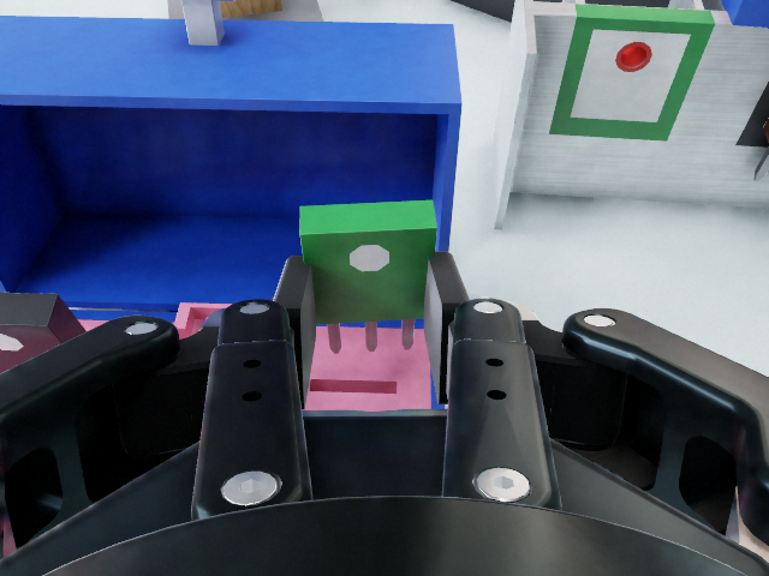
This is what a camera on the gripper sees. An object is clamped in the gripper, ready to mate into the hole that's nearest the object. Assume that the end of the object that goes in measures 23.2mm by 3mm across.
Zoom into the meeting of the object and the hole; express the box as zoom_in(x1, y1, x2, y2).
zoom_in(210, 200, 520, 510)
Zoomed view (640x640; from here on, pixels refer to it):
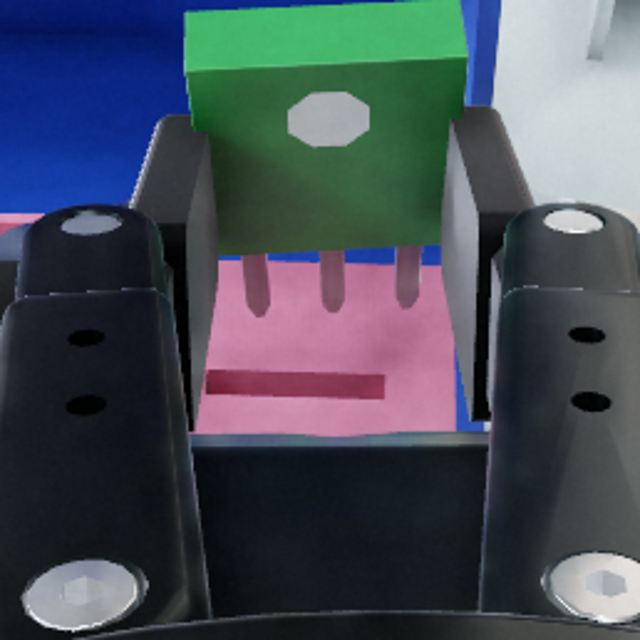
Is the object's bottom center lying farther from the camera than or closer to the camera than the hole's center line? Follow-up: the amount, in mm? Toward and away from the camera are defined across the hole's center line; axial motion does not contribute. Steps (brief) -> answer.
Bottom at (333, 310), hole at (296, 384)
Gap along the axis ≈ 8.0 mm
Pushed straight in, it lands at (334, 341)
Its miss has a component of 41.6 px farther from the camera
Scale that way ≈ 6.19 px/mm
Offset = 41.6 / 6.19 = 6.7 mm
Final answer: 6.7 mm farther
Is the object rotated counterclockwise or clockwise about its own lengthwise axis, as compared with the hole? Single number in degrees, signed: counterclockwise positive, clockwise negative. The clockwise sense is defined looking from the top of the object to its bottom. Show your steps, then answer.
Across its bottom, its midline runs from (253, 314) to (412, 305)
Matched to the hole, that would run from (254, 308) to (412, 312)
So it's rolled about 6° counterclockwise
Final answer: 6
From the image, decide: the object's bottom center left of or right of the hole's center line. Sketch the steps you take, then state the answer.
Bottom at (333, 310), hole at (296, 384)
Gap along the axis ≈ 8.0 mm
Pushed straight in, it lands at (334, 341)
Its miss has a component of 39.9 px right
Scale that way ≈ 7.16 px/mm
Offset = 39.9 / 7.16 = 5.6 mm
Final answer: right
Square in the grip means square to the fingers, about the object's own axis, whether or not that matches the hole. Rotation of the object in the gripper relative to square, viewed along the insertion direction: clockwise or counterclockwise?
Counterclockwise
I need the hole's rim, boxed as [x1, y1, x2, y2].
[205, 369, 386, 399]
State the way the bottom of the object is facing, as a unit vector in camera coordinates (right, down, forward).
[0.00, 0.62, 0.78]
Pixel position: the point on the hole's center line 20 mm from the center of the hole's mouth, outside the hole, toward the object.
(290, 305)
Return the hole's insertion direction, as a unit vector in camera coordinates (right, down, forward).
[0.00, 0.62, 0.79]
